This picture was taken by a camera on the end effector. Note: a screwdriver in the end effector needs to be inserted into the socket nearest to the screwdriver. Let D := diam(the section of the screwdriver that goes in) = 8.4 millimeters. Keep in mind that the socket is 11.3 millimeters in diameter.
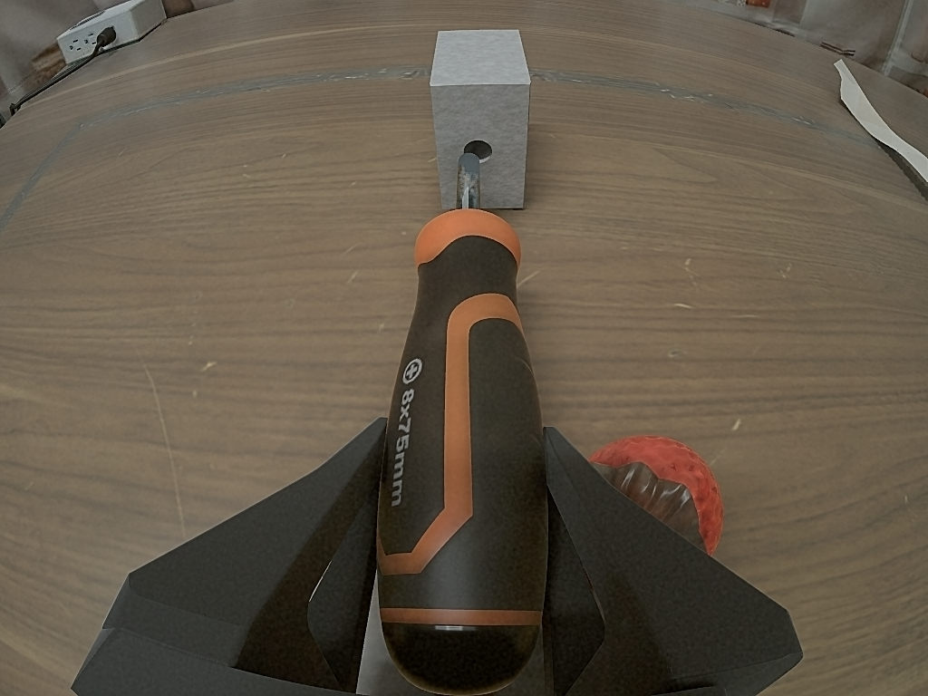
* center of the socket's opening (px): (477, 151)
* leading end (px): (468, 161)
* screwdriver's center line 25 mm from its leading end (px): (468, 199)
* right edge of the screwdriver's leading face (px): (479, 161)
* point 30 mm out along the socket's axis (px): (478, 199)
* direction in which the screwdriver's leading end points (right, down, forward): [0.01, -0.82, 0.57]
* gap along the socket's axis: 6 mm
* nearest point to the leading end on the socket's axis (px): (478, 161)
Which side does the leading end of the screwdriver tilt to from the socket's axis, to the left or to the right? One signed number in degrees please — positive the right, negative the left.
0
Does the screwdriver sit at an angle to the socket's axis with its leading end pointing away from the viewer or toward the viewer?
away
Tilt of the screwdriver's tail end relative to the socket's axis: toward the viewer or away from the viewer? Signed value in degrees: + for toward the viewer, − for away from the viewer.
3
